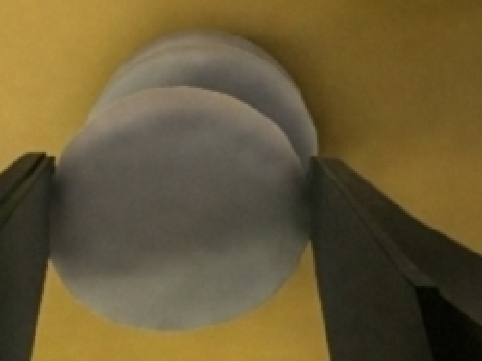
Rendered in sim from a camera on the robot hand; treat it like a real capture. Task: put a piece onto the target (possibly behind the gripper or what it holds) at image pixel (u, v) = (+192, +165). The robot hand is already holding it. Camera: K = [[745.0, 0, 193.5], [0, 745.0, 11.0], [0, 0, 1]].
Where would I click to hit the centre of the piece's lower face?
(177, 206)
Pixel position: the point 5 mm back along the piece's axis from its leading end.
(178, 222)
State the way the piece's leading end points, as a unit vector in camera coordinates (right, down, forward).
[-0.06, -0.37, 0.93]
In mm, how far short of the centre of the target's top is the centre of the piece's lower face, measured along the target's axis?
20.0 mm
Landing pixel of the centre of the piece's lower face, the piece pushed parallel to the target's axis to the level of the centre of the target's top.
(192, 163)
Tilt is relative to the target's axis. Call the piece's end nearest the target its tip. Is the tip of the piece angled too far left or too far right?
Too far left
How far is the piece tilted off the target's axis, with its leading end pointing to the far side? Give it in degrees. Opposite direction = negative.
-3.8
